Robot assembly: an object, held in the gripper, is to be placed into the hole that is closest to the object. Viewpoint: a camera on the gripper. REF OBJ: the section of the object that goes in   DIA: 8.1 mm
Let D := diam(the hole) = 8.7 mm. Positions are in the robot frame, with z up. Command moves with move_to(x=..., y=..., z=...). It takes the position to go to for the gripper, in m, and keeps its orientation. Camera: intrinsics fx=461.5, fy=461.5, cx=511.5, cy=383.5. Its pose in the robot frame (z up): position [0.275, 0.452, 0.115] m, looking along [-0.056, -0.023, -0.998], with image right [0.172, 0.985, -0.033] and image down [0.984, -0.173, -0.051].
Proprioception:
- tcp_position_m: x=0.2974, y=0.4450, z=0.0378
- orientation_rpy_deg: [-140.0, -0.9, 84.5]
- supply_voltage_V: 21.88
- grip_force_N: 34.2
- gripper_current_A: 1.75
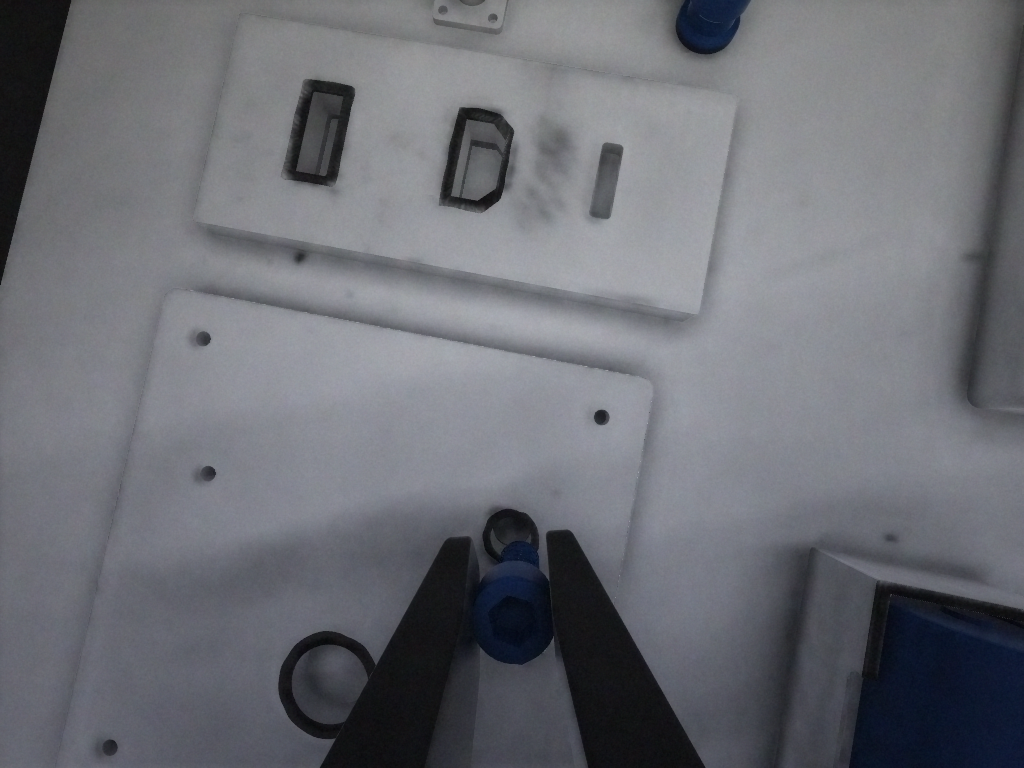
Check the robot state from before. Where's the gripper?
x=0.2974, y=0.4450, z=0.0378
